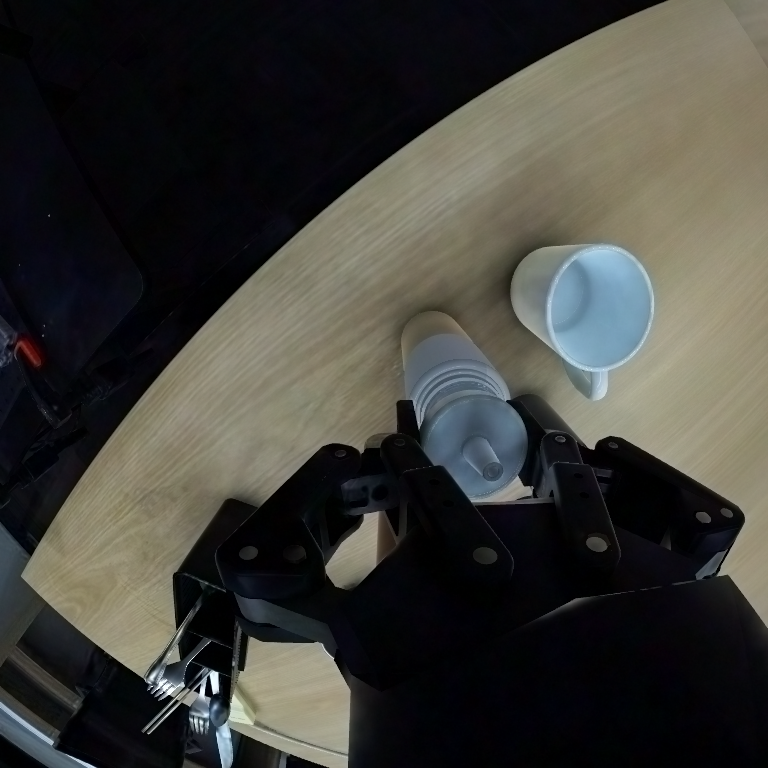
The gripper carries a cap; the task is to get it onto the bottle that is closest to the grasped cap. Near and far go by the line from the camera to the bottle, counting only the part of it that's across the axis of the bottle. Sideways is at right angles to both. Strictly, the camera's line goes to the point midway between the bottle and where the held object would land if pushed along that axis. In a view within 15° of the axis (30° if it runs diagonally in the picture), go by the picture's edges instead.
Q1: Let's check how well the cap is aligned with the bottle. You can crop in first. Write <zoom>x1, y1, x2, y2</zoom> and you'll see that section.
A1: <zoom>340, 310, 560, 530</zoom>
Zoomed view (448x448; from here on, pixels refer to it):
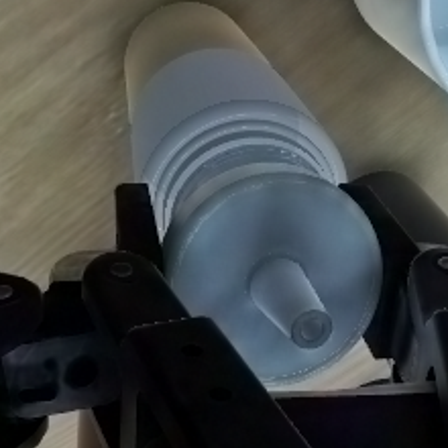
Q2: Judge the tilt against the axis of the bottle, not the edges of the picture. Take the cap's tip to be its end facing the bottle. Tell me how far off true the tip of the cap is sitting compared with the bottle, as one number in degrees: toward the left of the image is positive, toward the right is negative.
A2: 6°
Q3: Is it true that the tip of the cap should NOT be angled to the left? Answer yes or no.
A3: yes
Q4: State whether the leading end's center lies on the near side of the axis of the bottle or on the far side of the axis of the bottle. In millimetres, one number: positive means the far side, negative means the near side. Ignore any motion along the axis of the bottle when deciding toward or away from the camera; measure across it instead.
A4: -2.5
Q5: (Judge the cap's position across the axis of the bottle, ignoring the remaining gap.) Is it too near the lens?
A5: Yes
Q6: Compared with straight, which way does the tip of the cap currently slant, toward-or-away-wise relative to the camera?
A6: Away from the camera
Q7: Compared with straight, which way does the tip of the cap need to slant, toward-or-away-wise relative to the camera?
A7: Toward the camera
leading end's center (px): [264, 268]
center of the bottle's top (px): [255, 231]
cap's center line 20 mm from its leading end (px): [290, 301]
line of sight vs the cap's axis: 20°
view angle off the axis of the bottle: 28°
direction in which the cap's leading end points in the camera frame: [0.00, -0.12, 0.99]
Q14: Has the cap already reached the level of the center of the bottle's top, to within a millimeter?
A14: no
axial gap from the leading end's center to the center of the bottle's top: 19.9 mm
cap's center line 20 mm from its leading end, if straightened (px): [286, 326]
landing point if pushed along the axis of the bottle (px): [247, 223]
